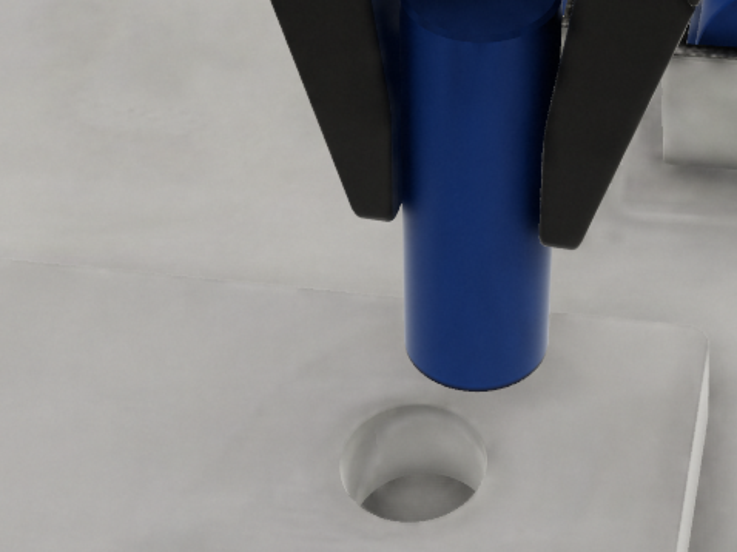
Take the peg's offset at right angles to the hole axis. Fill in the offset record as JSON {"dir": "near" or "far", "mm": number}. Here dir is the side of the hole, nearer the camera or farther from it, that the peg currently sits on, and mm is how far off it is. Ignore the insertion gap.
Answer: {"dir": "near", "mm": 1}
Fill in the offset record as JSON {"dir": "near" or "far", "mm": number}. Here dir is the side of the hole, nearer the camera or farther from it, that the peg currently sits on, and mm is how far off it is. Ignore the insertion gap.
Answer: {"dir": "near", "mm": 1}
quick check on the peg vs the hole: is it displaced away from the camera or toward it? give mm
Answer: toward the camera, 1 mm
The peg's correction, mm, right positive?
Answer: -8 mm
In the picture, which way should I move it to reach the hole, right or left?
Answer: left
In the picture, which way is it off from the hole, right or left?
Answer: right
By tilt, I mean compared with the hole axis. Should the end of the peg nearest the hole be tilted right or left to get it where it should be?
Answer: right
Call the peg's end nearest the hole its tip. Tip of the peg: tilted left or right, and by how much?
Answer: Left by 4°
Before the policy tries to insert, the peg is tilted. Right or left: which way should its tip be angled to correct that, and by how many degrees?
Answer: Right, 4 degrees
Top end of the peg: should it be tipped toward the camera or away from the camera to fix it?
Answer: toward
